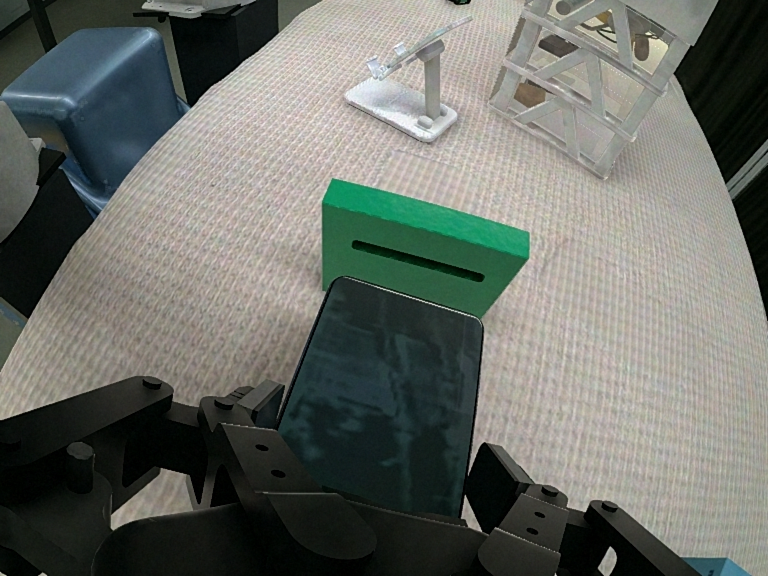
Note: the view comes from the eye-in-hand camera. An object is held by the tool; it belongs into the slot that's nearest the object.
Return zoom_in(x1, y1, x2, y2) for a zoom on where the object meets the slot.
zoom_in(220, 176, 620, 576)
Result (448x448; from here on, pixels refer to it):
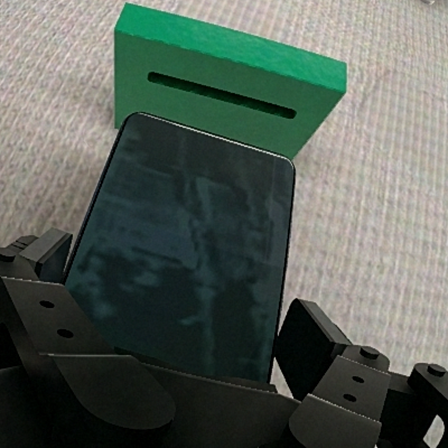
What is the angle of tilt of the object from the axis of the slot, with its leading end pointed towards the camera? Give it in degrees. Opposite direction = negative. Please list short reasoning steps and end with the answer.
Leading end at [213, 136]
50 mm back along its center line: [187, 243]
If it were straight, that would be at [187, 250]
The difference has a component of 5.5 px nearer to the camera
At about 0.7 px/mm, that's 5.5 / 0.7 = 7.9 mm
Its tail end leans asin(7.9 / 50) = 9° that way, so its leading end points further from the camera
Answer: -9
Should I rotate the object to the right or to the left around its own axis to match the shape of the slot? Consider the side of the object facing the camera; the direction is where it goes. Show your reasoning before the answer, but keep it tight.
Across its leading end, its midline runs from [136, 112] to [288, 159]
Matched to the slot, that would run from [136, 114] to [289, 157]
So it's rolled about 2° to the right
Answer: left
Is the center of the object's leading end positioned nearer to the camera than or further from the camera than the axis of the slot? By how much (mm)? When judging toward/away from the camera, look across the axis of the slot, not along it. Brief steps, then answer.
Leading end at [213, 136], slot at [222, 95]
Gap along the axis ≈ 33.0 mm
Pushed straight in, it lands at [227, 74]
Its miss has a component of 21.3 px nearer to the camera
Scale that way ≈ 1.25 px/mm
Offset = 21.3 / 1.25 = 17.0 mm
Answer: nearer, 17.0 mm
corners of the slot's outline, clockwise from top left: [148, 70], [298, 110], [292, 119], [147, 81]
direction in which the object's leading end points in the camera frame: [0.22, -0.75, 0.63]
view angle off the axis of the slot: 55°
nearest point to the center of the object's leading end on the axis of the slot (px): [209, 154]
